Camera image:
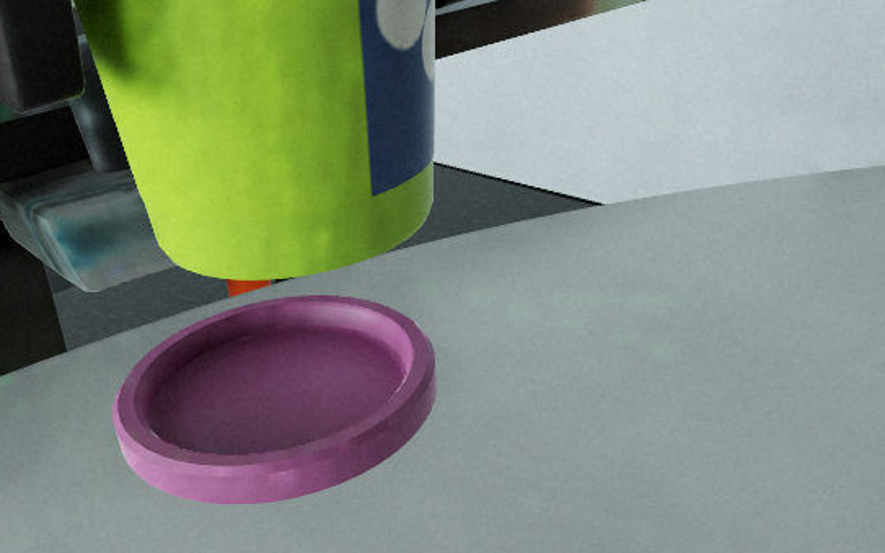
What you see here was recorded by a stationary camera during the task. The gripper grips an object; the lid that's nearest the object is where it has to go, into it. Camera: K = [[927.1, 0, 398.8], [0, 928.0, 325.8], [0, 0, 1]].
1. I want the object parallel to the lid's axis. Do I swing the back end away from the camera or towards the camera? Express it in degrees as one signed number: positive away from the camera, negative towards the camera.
0
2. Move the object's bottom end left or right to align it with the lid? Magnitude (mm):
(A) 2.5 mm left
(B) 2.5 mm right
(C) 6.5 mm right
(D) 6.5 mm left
D
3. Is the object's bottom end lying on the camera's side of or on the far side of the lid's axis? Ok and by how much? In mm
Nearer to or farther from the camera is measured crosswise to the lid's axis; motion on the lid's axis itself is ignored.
camera's side, 8.2 mm
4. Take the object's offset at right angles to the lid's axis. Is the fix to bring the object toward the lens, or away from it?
Away from the lens, 8.2 mm.
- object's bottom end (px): (298, 221)
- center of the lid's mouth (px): (275, 367)
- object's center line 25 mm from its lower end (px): (269, 25)
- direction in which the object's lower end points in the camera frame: [0.09, 0.88, 0.47]
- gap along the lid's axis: 25.9 mm
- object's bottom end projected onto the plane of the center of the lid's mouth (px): (323, 388)
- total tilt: 0°
